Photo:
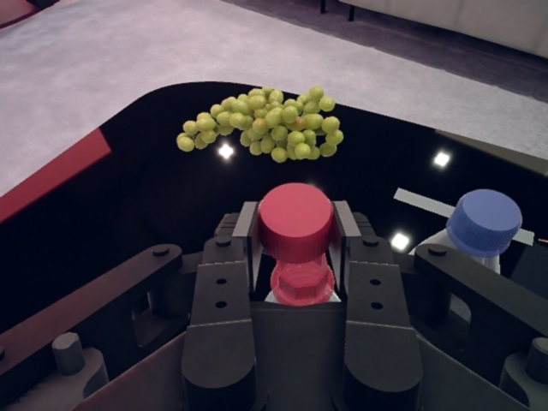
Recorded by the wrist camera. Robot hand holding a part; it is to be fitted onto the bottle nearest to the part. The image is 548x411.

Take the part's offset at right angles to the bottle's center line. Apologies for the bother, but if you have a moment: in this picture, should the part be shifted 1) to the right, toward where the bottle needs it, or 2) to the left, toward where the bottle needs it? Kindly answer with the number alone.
1
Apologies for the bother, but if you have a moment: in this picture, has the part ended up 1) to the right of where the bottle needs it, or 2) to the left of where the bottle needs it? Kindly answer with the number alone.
2
